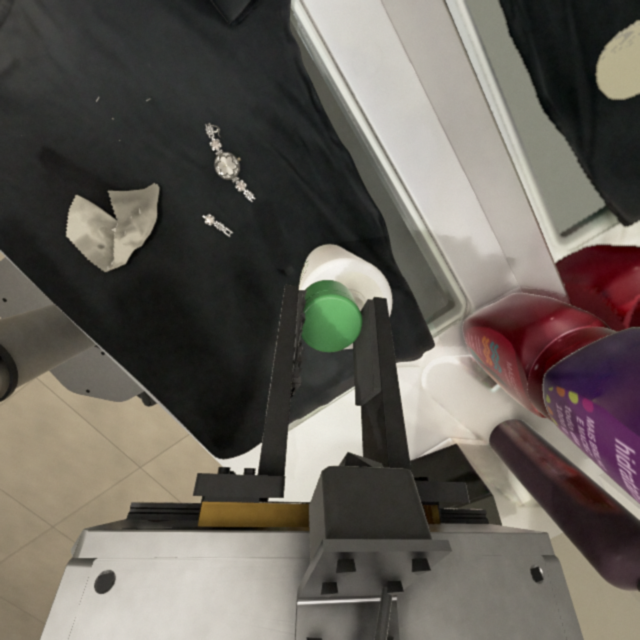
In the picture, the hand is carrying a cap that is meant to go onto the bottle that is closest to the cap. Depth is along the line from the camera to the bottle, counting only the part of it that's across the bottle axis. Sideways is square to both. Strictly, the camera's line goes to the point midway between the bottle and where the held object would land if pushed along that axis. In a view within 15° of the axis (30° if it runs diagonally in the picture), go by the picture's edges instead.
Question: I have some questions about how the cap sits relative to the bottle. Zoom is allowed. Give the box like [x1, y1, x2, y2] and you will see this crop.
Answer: [260, 200, 420, 360]
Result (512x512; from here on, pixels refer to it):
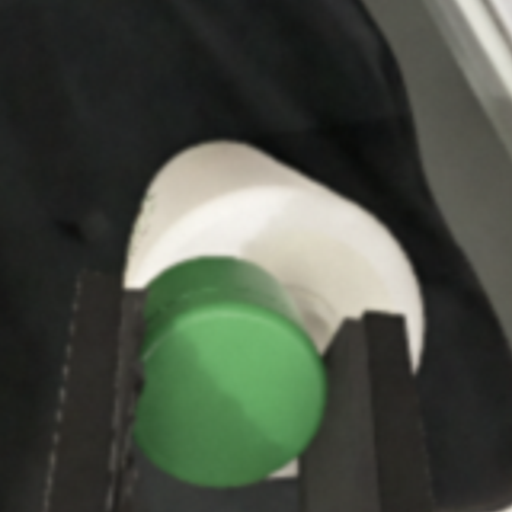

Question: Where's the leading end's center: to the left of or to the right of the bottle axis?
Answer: Left

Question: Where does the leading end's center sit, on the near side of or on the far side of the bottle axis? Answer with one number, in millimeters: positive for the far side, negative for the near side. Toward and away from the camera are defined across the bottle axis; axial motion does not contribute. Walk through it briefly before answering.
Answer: Leading end at (211, 340), bottle at (287, 360)
Gap along the axis ≈ 16.8 mm
Pushed straight on, it lands at (205, 319)
Its miss has a component of 70.6 px to the near side
Scale that way ≈ 4.87 px/mm
Offset = 70.6 / 4.87 = 14.5 mm
So: -14.5

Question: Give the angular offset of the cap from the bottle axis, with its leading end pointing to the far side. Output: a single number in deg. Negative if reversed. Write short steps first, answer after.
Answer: Leading end at (211, 340)
20 mm back along its center line: (223, 387)
If it were straight, that would be at (220, 370)
The difference has a component of 16.8 px to the far side
At about 6.01 px/mm, that's 16.8 / 6.01 = 2.8 mm
Its tail end leans asin(2.8 / 20) = 8° that way, so its leading end points to the near side
So: -8
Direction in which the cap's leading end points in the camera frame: [-0.07, -0.42, 0.90]
